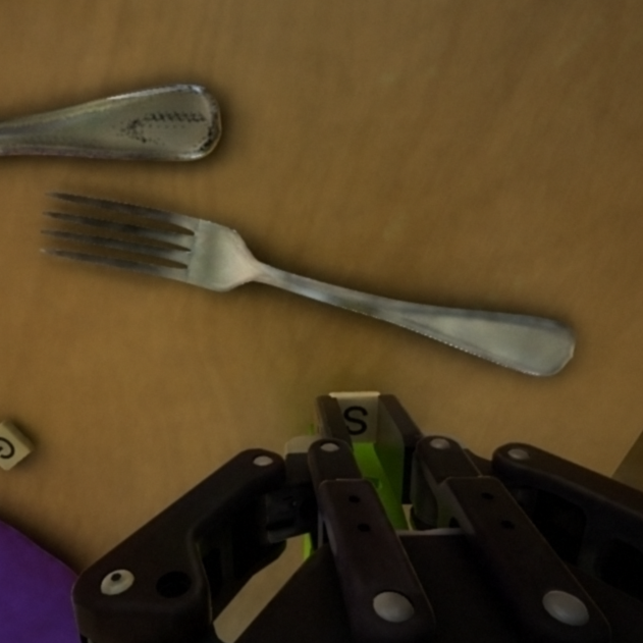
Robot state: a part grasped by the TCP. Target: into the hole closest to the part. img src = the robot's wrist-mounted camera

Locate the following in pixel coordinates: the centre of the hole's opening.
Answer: [352, 480]
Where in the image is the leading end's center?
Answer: [353, 441]
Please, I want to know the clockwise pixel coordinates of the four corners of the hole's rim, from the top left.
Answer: [324, 472], [380, 478], [382, 489], [324, 482]
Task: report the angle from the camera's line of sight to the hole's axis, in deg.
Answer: 58°
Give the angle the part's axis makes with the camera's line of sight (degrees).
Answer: 62°
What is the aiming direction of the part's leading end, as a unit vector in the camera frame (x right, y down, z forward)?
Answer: [0.01, 0.95, 0.31]
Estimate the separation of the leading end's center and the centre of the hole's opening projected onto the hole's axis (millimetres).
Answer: 12.5 mm
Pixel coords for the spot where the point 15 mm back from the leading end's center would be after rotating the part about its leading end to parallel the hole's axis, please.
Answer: [358, 404]
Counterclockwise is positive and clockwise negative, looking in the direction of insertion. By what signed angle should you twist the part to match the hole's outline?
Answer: -6°
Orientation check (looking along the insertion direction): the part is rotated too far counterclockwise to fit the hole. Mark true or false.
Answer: True
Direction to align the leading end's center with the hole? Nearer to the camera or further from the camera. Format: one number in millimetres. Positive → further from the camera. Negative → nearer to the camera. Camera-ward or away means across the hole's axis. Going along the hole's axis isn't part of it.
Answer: -6.1
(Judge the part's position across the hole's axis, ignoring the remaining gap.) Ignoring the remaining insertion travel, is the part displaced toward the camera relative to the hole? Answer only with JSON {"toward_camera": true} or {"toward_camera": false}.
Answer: {"toward_camera": false}
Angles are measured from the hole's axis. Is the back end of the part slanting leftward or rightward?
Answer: It slants leftward.
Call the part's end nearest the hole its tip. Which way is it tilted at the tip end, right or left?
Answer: right
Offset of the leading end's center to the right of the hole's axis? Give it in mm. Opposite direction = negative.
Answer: -2.0
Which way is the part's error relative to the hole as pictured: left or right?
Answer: Left
